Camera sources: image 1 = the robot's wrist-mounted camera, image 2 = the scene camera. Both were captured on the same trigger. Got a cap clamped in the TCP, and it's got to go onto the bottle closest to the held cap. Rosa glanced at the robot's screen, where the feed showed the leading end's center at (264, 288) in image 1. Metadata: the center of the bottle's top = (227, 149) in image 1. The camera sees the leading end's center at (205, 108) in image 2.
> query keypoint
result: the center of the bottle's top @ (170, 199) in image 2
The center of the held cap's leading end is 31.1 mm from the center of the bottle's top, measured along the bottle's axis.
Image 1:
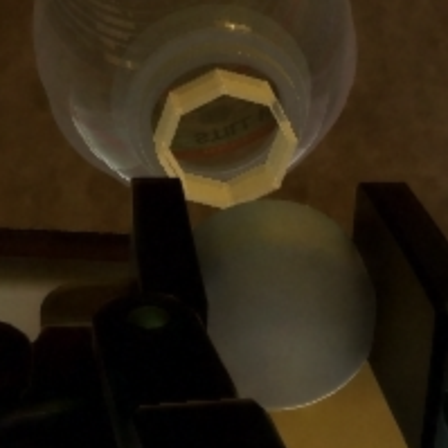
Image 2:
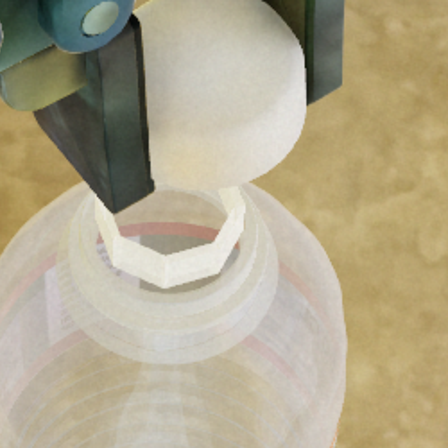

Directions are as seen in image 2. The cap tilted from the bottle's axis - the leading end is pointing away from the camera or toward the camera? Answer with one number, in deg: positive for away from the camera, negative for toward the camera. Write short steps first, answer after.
Leading end at (205, 108)
10 mm back along its center line: (202, 64)
If it were straight, that would be at (207, 66)
The difference has a component of 2.3 px away from the camera
At about 6.05 px/mm, that's 2.3 / 6.05 = 0.4 mm
Its tail end leans asin(0.4 / 10) = 2° that way, so its leading end points toward the camera
Answer: -2
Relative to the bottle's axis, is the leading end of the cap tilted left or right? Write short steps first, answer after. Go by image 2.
Leading end at (205, 108)
10 mm back along its center line: (202, 64)
If it were straight, that would be at (207, 66)
The difference has a component of 4.9 px left
At about 7.36 px/mm, that's 4.9 / 7.36 = 0.7 mm
Its tail end leans asin(0.7 / 10) = 4° that way, so its leading end points right
Answer: Right
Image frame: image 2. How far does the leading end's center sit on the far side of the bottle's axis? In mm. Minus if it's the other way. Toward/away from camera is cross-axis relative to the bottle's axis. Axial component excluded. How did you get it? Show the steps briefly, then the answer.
Image 2: leading end at (205, 108), bottle at (170, 199)
Image 1: leading end at (264, 288), bottle at (227, 149)
Let g be the gap along the axis, d the offset away from image 2's camera, and s the offset to the right in image 2
s ≈ 4.5 mm
In image 2 it looks 12.8 mm out along the axis: 0.54 g + 0.84 d - 0.01 s = 12.8
In image 1 it looks 20.2 mm out along the axis: 0.47 g - 0.5 d + 0.73 s = 20.2
Solving: g = 31.0 mm, d = -4.7 mm
Answer: -4.7
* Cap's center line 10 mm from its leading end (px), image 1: (275, 325)
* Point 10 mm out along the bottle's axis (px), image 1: (237, 178)
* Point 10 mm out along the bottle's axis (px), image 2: (171, 163)
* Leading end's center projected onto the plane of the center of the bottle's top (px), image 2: (198, 225)
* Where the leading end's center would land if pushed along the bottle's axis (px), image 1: (231, 183)
